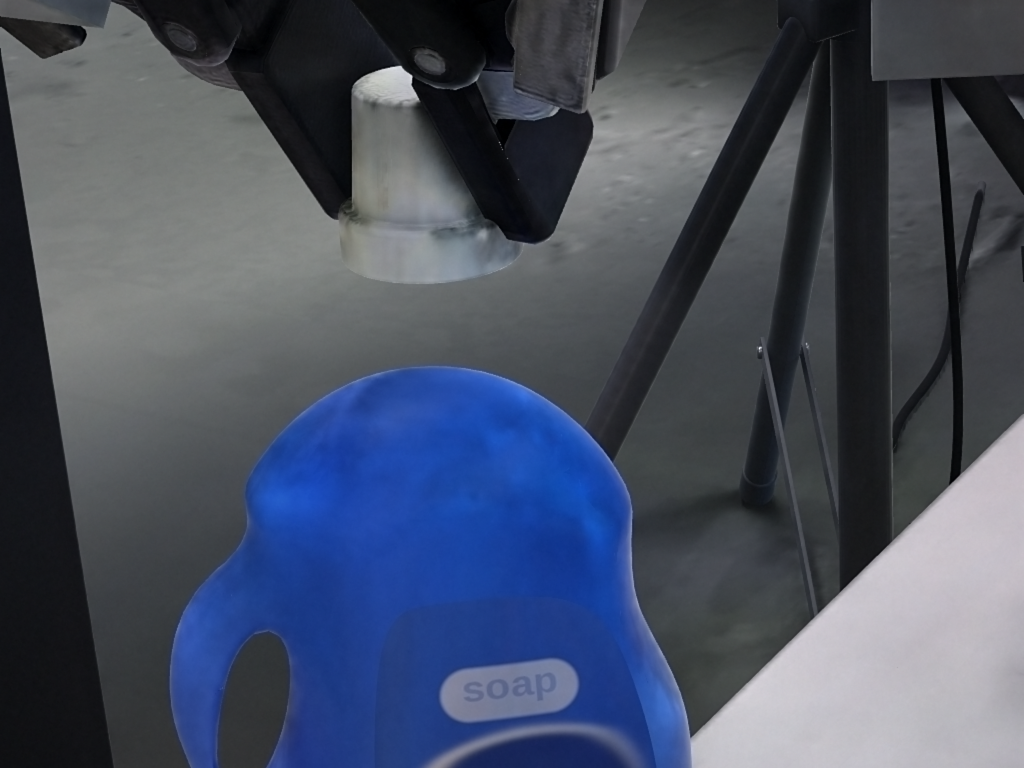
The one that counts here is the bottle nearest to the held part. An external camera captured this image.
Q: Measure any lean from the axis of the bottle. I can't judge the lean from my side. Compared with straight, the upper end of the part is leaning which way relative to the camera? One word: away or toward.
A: away

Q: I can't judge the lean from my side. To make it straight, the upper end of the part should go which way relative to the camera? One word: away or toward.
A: toward

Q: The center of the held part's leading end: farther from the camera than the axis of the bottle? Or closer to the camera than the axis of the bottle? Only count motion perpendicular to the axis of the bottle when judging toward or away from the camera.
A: Closer

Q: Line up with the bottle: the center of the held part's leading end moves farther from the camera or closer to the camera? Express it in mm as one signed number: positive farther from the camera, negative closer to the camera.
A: 2.2

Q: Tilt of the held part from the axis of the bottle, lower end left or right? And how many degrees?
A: Left, 1 degree
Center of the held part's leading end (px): (432, 253)
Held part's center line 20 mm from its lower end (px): (424, 115)
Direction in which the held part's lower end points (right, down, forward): [0.05, 0.93, 0.37]
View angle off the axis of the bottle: 65 degrees
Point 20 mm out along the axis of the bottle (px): (400, 253)
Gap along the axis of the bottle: 20.5 mm
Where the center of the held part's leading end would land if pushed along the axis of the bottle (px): (443, 385)
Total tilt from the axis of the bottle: 4 degrees
